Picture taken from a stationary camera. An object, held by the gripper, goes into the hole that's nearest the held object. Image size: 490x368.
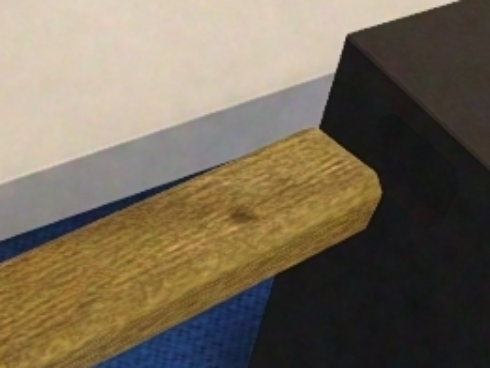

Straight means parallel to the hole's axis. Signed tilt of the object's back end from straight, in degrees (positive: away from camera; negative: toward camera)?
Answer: -8°

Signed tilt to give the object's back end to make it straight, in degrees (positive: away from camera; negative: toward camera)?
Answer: +8°

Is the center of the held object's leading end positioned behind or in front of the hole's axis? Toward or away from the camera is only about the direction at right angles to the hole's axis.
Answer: Behind

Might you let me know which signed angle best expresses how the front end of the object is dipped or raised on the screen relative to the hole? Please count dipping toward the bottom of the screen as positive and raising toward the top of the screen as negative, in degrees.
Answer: -5°
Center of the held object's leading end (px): (337, 177)
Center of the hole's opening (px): (410, 171)
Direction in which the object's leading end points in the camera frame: [0.70, -0.26, 0.66]
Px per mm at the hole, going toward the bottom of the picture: 6.7
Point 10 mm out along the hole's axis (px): (360, 188)
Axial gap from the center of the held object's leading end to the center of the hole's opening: 12 mm
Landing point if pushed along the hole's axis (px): (395, 157)
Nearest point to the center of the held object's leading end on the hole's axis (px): (351, 191)
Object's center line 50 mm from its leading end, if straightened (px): (64, 267)
